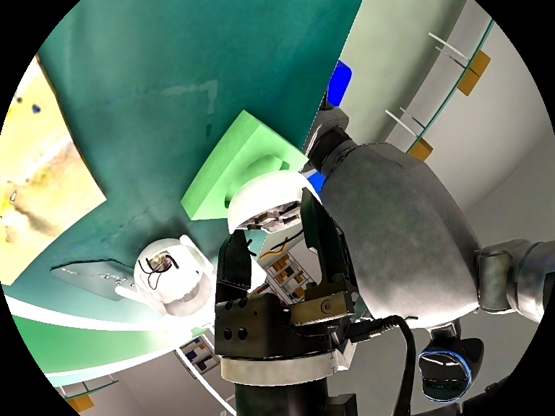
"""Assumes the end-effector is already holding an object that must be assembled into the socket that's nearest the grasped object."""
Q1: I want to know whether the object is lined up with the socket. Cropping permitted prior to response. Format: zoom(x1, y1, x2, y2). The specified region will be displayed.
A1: zoom(160, 60, 360, 260)
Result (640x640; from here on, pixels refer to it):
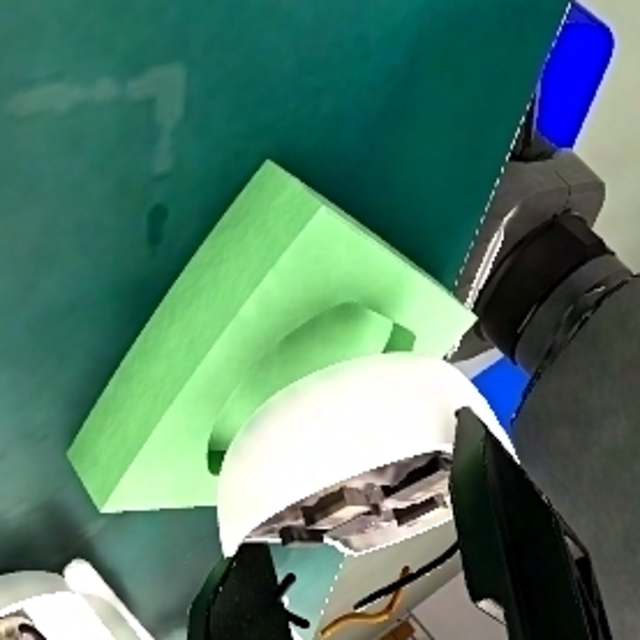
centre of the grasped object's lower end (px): (347,414)
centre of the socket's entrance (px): (318,399)
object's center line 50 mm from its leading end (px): (412,593)
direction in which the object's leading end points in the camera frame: [-0.33, -0.90, 0.30]
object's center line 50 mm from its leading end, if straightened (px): (475,556)
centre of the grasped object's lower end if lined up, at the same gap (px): (360,447)

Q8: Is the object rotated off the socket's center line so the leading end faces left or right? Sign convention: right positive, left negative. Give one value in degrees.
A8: 20

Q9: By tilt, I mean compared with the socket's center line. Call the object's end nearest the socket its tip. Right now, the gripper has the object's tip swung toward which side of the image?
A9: Right

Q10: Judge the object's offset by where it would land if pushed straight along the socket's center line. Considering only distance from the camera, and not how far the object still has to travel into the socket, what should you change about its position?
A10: Move it farther from the camera

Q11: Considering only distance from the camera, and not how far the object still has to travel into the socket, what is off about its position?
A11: It is too close to the camera
